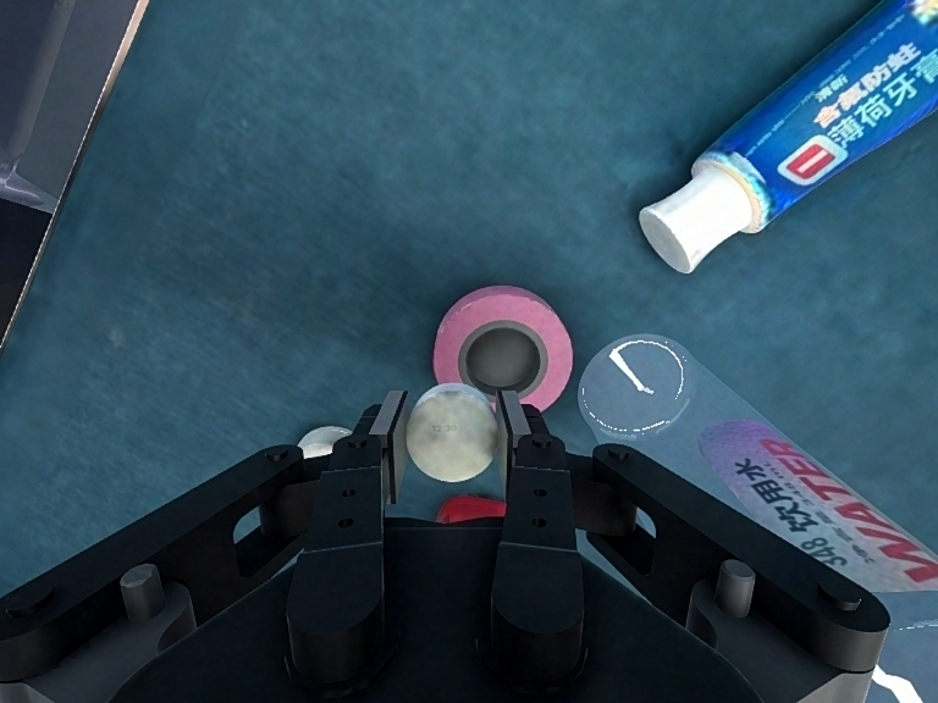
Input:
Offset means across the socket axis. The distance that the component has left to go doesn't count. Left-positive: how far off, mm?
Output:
21.7 mm

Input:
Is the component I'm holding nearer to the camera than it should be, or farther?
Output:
It's farther than it should be.

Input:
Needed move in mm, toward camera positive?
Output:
7.3 mm

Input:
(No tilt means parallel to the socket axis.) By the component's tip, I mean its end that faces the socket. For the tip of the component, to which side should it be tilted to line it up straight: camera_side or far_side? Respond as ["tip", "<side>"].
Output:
["tip", "camera_side"]

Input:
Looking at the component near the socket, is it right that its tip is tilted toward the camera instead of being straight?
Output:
No

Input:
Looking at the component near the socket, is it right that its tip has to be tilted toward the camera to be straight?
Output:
Yes
